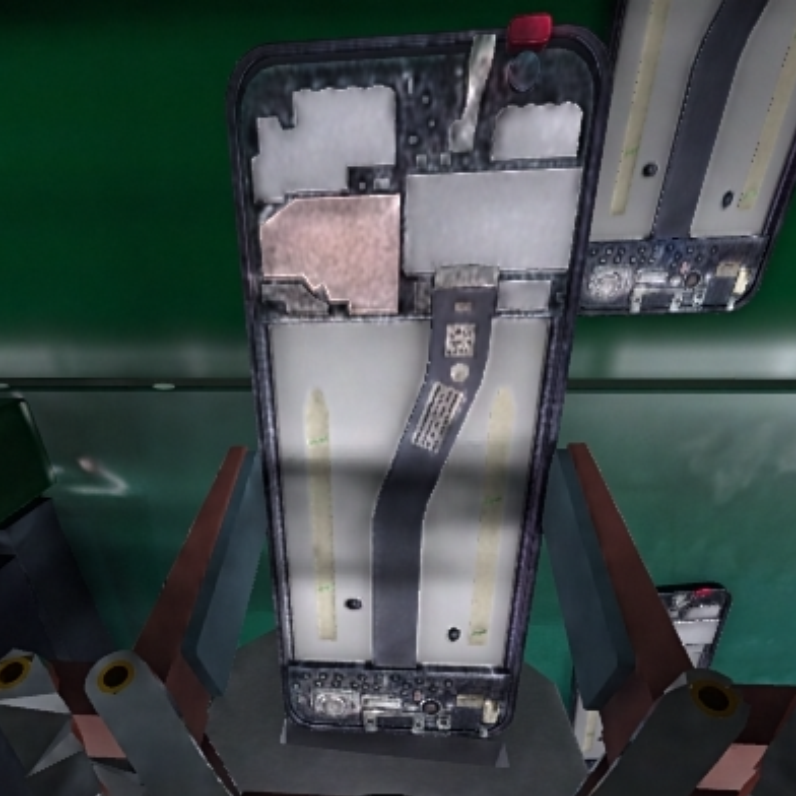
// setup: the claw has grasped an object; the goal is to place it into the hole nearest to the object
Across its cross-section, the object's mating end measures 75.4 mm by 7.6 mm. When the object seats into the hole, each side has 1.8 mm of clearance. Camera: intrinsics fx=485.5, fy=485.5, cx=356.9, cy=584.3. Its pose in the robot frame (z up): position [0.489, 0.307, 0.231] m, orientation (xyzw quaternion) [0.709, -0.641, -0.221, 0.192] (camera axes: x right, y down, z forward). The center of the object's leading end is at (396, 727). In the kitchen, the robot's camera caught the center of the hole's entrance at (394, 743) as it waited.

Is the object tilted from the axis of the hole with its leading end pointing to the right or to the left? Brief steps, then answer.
Leading end at (396, 727)
50 mm back along its center line: (399, 596)
If it were straight, that would be at (418, 611)
The difference has a component of 21.5 px to the left
At about 3.46 px/mm, that's 21.5 / 3.46 = 6.2 mm
Its rear end leans asin(6.2 / 50) = 7° that way, so its leading end points to the right
So: right

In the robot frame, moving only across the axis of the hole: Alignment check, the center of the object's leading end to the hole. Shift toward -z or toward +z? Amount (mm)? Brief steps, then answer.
Move to the right ≈ 0.4 mm, along [0.00, -0.99, 0.15]
Move away from the viewer ≈ -0.2 mm, along [0.00, -0.15, -0.99]
z: 0.4 × 0.15 + -0.2 × -0.99 = 0.3 mm
So: +z, 0.3 mm

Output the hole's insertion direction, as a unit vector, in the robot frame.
[-1.00, 0.00, 0.00]

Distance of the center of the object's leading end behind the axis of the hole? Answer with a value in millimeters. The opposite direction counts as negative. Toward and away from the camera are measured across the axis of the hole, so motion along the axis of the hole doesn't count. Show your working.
Leading end at (396, 727), hole at (394, 743)
Gap along the axis ≈ 7.9 mm
Pushed straight in, it lands at (393, 742)
Its miss has a component of 0.4 px away from the viewer
Scale that way ≈ 2.33 px/mm
Offset = 0.4 / 2.33 = 0.2 mm
So: 0.2

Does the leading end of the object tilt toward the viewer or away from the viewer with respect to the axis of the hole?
toward

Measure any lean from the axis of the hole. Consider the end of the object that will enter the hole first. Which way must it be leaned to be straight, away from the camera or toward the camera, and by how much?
Away from the camera, 8°

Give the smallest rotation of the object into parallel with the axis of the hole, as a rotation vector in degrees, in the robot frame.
[0, -9, -6]

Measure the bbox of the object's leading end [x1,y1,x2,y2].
[299, 716, 496, 739]

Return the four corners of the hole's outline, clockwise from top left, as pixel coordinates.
(285, 718), (504, 741), (510, 769), (279, 744)

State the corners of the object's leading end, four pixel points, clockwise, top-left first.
(303, 716), (492, 724), (496, 739), (299, 730)

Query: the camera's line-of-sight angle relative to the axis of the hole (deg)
39°

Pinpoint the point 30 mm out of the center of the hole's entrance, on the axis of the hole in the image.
(406, 681)

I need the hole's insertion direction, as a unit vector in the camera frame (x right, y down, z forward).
[-0.08, 0.82, 0.56]
